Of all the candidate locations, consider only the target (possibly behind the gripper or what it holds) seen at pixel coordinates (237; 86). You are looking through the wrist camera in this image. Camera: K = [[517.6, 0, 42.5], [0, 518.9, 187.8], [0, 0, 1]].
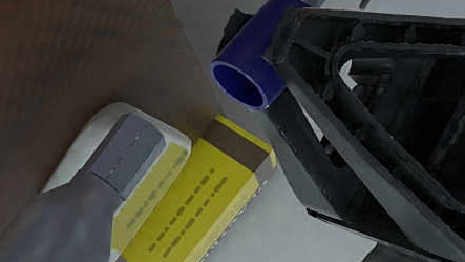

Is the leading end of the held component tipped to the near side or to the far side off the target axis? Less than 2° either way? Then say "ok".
far side
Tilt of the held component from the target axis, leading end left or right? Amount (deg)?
6° left
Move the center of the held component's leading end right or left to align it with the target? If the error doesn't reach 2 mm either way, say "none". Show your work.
Leading end at (144, 129), target at (237, 86)
Gap along the axis ≈ 23.5 mm
Pushed straight in, it lands at (205, 62)
Its miss has a component of 39.6 px left
Scale that way ≈ 3.94 px/mm
Offset = 39.6 / 3.94 = 10.1 mm
Answer: right
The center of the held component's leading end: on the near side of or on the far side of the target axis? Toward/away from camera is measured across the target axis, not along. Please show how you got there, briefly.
Leading end at (144, 129), target at (237, 86)
Gap along the axis ≈ 23.5 mm
Pushed straight in, it lands at (205, 62)
Its miss has a component of 3.1 px to the far side
Scale that way ≈ 1.55 px/mm
Offset = 3.1 / 1.55 = 2.0 mm
Answer: far side
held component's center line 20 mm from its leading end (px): (98, 190)
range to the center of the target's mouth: 14.2 cm
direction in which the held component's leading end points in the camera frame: [0.60, -0.79, 0.14]
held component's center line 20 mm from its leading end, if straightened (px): (91, 186)
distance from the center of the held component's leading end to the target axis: 10.3 mm
